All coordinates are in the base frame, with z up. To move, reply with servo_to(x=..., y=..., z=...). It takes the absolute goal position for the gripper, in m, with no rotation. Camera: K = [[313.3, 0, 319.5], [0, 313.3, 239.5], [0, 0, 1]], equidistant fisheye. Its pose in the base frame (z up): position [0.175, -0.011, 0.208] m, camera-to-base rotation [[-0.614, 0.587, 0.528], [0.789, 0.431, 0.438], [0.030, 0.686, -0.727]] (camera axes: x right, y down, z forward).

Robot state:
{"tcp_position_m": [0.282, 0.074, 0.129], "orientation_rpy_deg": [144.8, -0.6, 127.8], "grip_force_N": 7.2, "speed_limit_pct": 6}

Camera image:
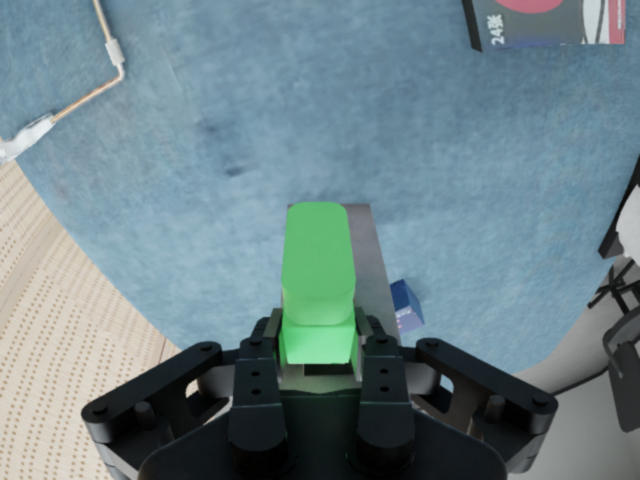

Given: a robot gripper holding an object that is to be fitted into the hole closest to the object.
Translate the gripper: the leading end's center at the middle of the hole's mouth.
servo_to(x=0.281, y=0.083, z=0.133)

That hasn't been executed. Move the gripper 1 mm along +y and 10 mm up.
servo_to(x=0.282, y=0.075, z=0.139)
